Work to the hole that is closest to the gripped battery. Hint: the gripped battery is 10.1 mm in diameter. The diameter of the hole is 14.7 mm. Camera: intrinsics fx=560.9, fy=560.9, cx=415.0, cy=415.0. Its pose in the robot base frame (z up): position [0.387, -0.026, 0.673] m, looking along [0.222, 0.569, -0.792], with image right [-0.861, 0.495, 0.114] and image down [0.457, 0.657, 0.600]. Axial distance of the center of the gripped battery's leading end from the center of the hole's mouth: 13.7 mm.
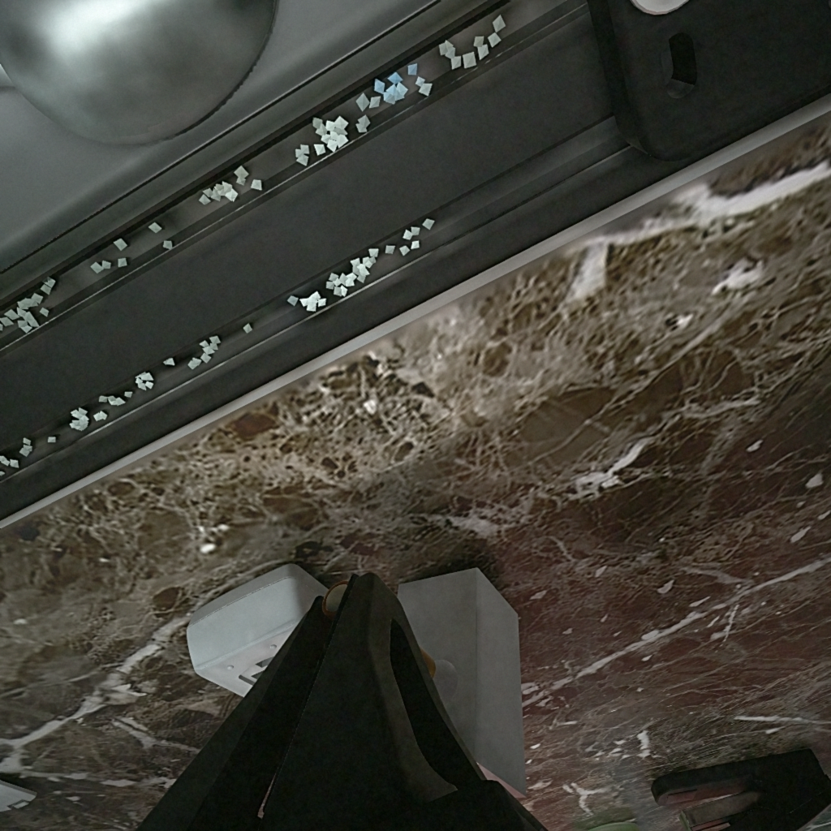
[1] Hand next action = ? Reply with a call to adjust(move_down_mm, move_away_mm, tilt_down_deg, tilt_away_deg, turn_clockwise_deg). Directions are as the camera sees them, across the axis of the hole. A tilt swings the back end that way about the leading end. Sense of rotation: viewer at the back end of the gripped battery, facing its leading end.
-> adjust(-0.3, 4.2, 2, -3, 0)
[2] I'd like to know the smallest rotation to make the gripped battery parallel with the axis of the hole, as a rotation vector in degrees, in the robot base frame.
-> [-3, 0, 0]
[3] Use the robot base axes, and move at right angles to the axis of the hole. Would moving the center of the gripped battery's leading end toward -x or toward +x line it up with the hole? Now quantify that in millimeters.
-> 2 mm +x
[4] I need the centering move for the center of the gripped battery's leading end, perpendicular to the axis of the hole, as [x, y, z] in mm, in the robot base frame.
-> [2.4, 0.0, -3.5]
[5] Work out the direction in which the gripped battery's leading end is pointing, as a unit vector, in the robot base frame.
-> [-0.01, 1.00, 0.06]
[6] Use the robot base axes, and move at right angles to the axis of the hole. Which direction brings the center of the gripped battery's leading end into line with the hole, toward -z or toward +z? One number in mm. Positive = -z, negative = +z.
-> 3
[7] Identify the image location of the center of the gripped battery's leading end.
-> (423, 674)
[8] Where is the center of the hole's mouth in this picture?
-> (436, 683)
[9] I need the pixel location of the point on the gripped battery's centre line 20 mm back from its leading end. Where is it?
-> (387, 641)
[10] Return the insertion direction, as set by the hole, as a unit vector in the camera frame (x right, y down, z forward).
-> [0.50, 0.66, 0.57]
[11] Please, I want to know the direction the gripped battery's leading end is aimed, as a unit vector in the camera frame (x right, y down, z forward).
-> [0.51, 0.69, 0.52]
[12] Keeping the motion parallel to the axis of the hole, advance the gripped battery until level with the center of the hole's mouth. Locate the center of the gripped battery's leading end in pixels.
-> (445, 691)
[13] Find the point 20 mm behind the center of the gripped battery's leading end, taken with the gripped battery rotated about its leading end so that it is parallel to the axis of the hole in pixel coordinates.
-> (387, 645)
